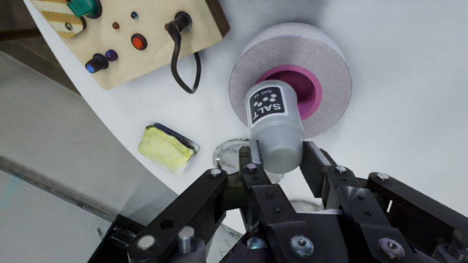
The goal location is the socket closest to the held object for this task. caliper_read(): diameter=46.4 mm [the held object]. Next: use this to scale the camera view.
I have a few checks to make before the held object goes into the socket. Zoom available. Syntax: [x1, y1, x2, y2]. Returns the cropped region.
[160, 20, 320, 180]
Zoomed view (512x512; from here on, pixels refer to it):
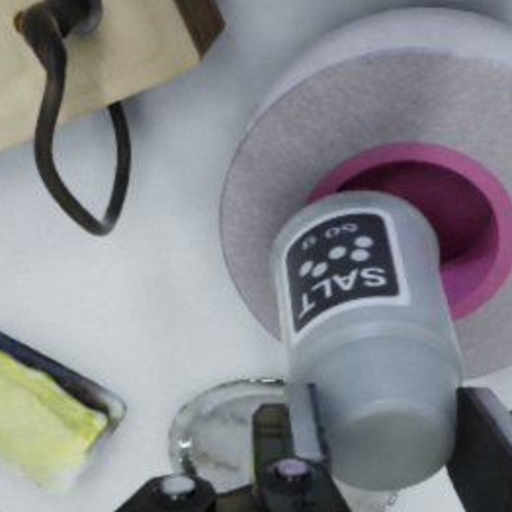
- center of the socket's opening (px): (404, 243)
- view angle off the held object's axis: 35°
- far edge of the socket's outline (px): (393, 315)
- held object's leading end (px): (352, 261)
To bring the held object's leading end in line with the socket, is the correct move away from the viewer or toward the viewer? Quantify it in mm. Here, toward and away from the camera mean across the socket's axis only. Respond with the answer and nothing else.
toward, 4.2 mm
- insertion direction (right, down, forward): [0.21, -0.62, 0.75]
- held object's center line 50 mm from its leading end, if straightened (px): (331, 377)
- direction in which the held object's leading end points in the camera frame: [0.01, -0.66, 0.75]
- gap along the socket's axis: 5.3 mm
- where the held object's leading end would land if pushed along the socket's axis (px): (354, 251)
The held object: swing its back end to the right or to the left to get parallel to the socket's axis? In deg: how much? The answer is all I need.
left, 11°
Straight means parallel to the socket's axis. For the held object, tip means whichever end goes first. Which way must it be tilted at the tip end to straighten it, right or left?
right
